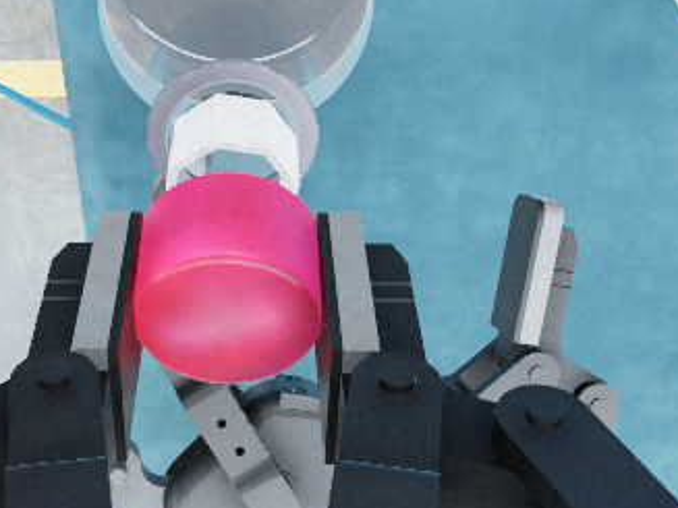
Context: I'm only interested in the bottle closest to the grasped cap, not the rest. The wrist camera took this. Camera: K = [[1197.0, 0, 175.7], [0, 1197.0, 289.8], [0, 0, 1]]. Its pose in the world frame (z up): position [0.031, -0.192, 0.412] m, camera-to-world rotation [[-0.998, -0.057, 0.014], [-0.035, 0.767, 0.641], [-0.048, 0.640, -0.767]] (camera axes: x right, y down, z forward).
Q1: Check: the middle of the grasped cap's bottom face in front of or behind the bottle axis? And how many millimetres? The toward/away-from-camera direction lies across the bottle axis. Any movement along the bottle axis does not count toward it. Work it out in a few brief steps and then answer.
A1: Leading end at (229,242), bottle at (230,198)
Gap along the axis ≈ 15.9 mm
Pushed straight on, it lands at (230,188)
Its miss has a component of 10.5 px toward the viewer
Scale that way ≈ 4.64 px/mm
Offset = 10.5 / 4.64 = 2.3 mm
Final answer: in front, 2.3 mm
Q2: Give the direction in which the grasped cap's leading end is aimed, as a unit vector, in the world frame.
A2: [-0.01, -0.08, -1.00]
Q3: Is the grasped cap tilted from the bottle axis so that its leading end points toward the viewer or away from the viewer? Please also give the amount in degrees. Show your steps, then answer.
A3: Leading end at (229,242)
10 mm back along its center line: (227,284)
If it were straight, that would be at (228,281)
The difference has a component of 4.0 px away from the viewer
At about 4.83 px/mm, that's 4.0 / 4.83 = 0.8 mm
Its rear end leans asin(0.8 / 10) = 5° that way, so its leading end points toward the viewer
Final answer: toward, 5 degrees
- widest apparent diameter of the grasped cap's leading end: 180 px
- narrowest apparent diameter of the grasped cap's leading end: 133 px
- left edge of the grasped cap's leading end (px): (139,240)
